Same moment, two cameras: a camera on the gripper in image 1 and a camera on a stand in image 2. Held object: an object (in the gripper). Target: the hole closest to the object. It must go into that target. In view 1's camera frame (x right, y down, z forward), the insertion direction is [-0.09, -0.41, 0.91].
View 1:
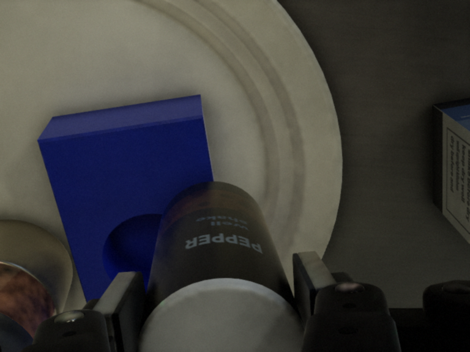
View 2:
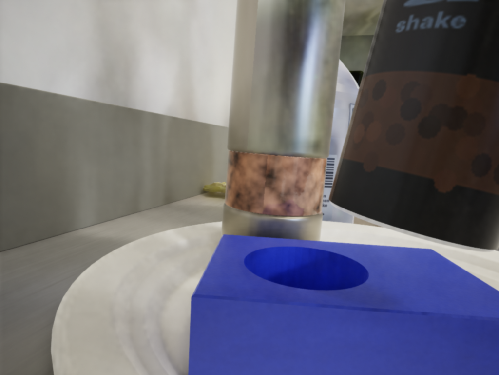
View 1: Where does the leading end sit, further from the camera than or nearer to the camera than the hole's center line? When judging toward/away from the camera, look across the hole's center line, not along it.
Nearer

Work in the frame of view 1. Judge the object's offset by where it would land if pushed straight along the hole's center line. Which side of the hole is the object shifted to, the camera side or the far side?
The camera side, 25 mm.
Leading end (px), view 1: (212, 232)
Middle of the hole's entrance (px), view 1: (153, 257)
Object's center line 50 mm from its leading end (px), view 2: (466, 22)
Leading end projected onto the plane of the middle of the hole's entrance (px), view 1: (210, 204)
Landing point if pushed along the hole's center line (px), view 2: (395, 305)

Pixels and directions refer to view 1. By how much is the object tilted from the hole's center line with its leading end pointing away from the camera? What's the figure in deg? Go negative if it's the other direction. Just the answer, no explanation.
+10

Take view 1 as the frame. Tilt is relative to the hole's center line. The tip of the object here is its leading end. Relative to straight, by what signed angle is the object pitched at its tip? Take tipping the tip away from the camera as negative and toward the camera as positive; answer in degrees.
-10°
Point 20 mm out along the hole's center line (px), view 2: (309, 207)
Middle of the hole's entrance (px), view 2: (304, 264)
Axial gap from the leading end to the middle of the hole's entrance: 22 mm
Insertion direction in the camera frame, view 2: [-0.06, 0.99, 0.12]

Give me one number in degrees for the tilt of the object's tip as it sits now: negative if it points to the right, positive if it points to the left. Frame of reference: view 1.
-2°

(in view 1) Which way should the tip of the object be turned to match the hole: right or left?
Left
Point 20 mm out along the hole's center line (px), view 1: (150, 285)
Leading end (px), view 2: (404, 223)
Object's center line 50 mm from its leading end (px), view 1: (217, 292)
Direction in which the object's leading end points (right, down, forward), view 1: [-0.07, -0.25, 0.97]

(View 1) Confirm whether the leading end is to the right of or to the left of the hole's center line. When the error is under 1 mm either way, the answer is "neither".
Right

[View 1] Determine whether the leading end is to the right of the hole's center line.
Yes

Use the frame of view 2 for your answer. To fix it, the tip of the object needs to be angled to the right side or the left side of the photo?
It needs to be angled to the right side.
